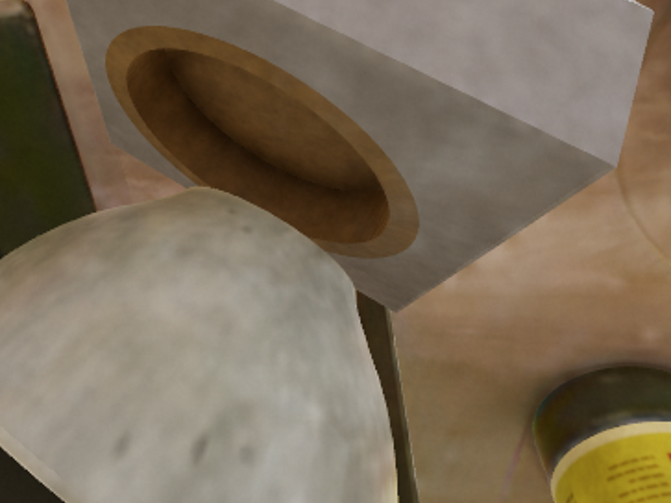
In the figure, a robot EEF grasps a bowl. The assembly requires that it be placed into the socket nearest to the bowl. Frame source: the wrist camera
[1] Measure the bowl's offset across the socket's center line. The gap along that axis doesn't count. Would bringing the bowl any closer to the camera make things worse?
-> Yes

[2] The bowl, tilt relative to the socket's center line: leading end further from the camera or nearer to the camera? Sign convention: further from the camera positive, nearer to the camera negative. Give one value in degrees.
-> -2
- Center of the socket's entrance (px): (247, 155)
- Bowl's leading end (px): (265, 244)
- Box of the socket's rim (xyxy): [126, 48, 389, 243]
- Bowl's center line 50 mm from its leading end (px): (152, 444)
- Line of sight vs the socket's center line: 67°
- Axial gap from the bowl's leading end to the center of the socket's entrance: 23 mm
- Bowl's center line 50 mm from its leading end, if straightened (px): (152, 444)
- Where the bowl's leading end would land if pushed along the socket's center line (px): (306, 173)
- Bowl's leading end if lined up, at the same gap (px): (206, 220)
